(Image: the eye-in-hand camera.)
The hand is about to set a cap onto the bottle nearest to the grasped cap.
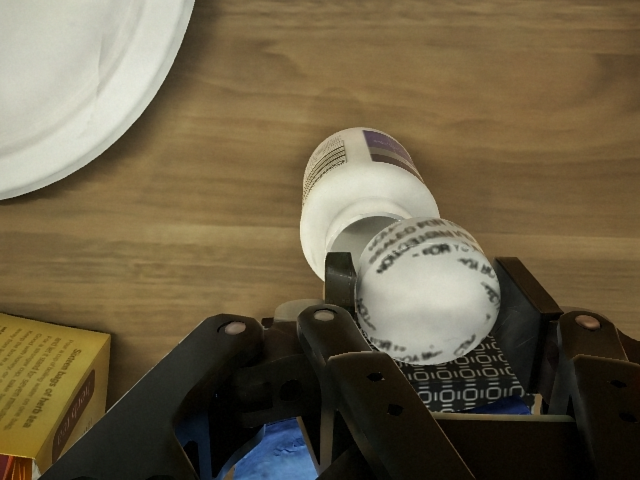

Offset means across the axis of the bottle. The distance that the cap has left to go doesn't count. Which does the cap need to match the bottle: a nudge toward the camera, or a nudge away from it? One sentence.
It needs a nudge toward the camera.
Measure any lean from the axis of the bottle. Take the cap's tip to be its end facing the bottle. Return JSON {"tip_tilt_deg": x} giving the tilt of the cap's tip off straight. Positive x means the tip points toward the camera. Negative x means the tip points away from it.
{"tip_tilt_deg": 3}
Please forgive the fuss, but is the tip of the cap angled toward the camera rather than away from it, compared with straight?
Yes
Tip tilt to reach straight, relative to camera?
3° away from the camera.
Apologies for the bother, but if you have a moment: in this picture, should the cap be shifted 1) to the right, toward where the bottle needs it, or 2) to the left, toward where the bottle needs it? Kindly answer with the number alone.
2
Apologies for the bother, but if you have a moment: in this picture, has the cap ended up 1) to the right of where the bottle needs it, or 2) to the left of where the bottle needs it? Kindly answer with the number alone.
1
